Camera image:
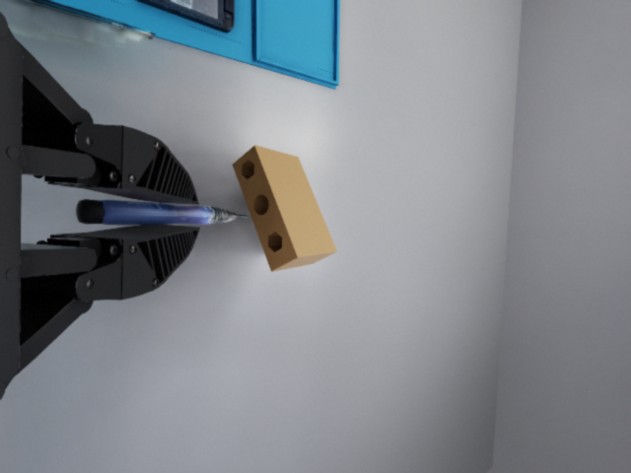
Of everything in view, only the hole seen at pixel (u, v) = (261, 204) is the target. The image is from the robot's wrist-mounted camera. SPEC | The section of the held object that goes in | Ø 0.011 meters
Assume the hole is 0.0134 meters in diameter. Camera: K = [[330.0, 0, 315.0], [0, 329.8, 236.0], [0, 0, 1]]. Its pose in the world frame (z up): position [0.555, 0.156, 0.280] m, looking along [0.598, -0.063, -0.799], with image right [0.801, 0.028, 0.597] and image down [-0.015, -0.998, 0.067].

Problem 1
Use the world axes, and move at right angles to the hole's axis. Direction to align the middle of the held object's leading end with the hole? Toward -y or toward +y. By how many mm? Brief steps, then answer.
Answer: Move toward the bottom of the picture ≈ -8.2 mm, along [0.00, -1.00, -0.01]
Move further from the camera ≈ -9.9 mm, along [-0.34, 0.01, -0.94]
y: -8.2 × -1.0 + -9.9 × 0.01 = 8.1 mm
=> +y, 8.1 mm
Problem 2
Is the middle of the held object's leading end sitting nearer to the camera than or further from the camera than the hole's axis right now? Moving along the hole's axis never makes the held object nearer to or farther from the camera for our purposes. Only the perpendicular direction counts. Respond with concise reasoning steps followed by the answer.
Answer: Leading end at (247, 216), hole at (261, 204)
Gap along the axis ≈ 1.9 mm
Pushed straight in, it lands at (249, 216)
Its miss has a component of 10.9 px further from the camera
Scale that way ≈ 1.09 px/mm
Offset = 10.9 / 1.09 = 10.0 mm
=> further
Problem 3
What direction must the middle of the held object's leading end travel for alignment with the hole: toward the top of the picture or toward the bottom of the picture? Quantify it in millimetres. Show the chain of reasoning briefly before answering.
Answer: Leading end at (247, 216), hole at (261, 204)
Gap along the axis ≈ 1.9 mm
Pushed straight in, it lands at (249, 216)
Its miss has a component of 12.2 px toward the bottom of the picture
Scale that way ≈ 1.49 px/mm
Offset = 12.2 / 1.49 = 8.2 mm
=> up, 8.2 mm
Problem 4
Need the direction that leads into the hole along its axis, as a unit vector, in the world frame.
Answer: [0.94, 0.00, -0.34]
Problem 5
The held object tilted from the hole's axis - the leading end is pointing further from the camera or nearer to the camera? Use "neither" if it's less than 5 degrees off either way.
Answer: nearer
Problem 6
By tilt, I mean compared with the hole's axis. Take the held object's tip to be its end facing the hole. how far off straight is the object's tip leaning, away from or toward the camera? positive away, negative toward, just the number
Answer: -7°
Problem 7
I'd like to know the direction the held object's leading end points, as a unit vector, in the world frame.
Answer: [0.98, -0.01, -0.21]
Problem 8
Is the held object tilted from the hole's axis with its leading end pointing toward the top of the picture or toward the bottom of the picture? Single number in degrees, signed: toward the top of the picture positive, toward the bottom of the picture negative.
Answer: 0
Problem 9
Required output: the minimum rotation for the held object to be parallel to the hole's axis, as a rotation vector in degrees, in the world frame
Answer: [0, 7, 0]
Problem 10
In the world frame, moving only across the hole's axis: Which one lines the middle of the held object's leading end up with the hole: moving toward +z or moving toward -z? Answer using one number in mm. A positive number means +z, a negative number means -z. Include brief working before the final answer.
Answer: Move toward the bottom of the picture ≈ -8.2 mm, along [0.00, -1.00, -0.01]
Move further from the camera ≈ -9.9 mm, along [-0.34, 0.01, -0.94]
z: -8.2 × -0.01 + -9.9 × -0.94 = 9.4 mm
=> 9.4
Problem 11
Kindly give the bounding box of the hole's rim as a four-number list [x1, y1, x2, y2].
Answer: [253, 194, 268, 215]
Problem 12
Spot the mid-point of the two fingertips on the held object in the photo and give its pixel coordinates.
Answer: (174, 214)
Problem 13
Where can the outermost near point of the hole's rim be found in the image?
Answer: (268, 205)
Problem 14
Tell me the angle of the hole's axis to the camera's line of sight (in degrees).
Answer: 43 degrees
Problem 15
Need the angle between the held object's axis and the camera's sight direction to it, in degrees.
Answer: 52 degrees
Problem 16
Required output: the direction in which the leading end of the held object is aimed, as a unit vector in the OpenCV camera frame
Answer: [0.65, -0.02, 0.76]
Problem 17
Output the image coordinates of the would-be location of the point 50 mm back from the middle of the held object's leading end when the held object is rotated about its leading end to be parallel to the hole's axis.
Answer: (182, 215)
